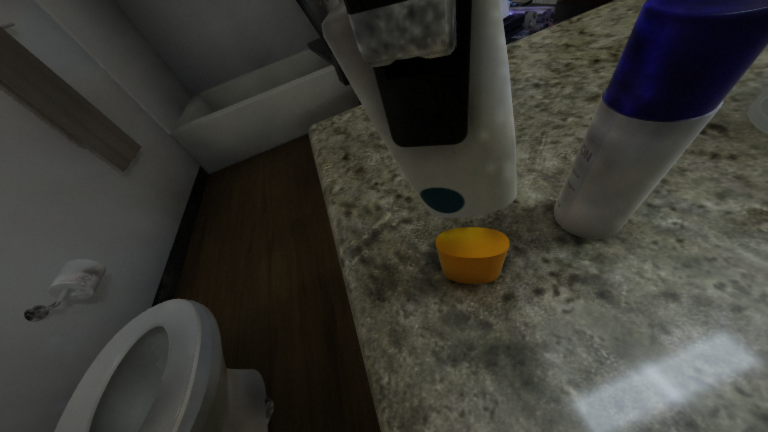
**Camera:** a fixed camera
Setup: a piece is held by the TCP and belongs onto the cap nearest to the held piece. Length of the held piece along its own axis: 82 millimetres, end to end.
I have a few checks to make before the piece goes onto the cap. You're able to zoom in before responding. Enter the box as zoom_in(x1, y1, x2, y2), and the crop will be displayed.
zoom_in(380, 130, 560, 310)
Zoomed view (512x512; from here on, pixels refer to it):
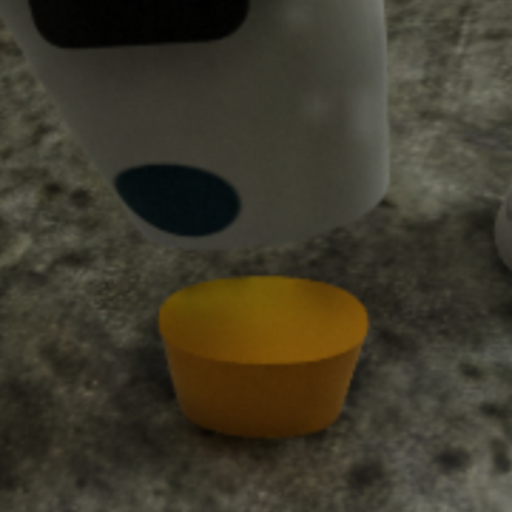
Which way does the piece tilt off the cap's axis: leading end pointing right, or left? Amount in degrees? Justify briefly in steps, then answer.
Leading end at (251, 195)
30 mm back along its center line: (201, 52)
If it were straight, that would be at (253, 35)
The difference has a component of 51.8 px left
At about 8.15 px/mm, that's 51.8 / 8.15 = 6.4 mm
Its top leans asin(6.4 / 30) = 12° that way, so its leading end points right
=> 12° right
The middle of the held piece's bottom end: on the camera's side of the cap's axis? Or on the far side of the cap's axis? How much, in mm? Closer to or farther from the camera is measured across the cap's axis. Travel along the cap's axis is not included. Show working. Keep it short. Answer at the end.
Leading end at (251, 195), cap at (258, 318)
Gap along the axis ≈ 35.9 mm
Pushed straight on, it lands at (250, 319)
Its miss has a component of 1.8 px towards the camera
Scale that way ≈ 4.3 px/mm
Offset = 1.8 / 4.3 = 0.4 mm
=> 0.4 mm to the camera's side
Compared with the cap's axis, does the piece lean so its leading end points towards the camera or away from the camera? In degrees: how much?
4° away
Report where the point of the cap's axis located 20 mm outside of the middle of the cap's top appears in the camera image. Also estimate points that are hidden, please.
(260, 255)
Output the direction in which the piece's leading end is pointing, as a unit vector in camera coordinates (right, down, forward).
[0.45, 0.57, 0.69]
